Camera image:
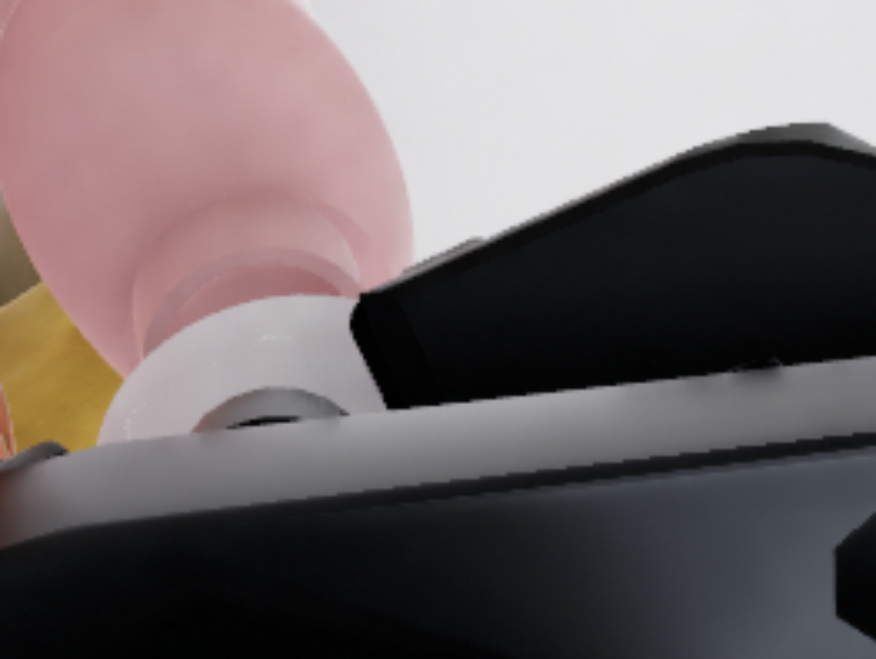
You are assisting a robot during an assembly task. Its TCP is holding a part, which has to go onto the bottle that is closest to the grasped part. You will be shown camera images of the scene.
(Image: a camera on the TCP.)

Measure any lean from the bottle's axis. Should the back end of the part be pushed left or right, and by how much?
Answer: Right, 4°
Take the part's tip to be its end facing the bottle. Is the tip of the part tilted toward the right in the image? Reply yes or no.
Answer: yes
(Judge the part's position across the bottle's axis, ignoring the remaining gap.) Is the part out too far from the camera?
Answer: No
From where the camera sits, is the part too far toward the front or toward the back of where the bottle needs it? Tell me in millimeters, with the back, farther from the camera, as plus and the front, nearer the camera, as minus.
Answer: -1 mm
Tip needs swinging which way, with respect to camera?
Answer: Away from the camera.
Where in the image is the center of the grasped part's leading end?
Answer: (289, 449)
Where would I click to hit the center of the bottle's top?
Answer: (261, 352)
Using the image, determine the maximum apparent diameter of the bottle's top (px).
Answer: 243 px
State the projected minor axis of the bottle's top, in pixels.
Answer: 202 px
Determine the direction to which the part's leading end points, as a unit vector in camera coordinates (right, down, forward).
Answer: [-0.17, -0.43, 0.88]
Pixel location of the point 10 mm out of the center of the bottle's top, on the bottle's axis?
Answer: (280, 421)
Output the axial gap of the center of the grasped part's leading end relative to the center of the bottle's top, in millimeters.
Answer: 15 mm
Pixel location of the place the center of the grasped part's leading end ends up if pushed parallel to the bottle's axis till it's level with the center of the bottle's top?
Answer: (261, 345)
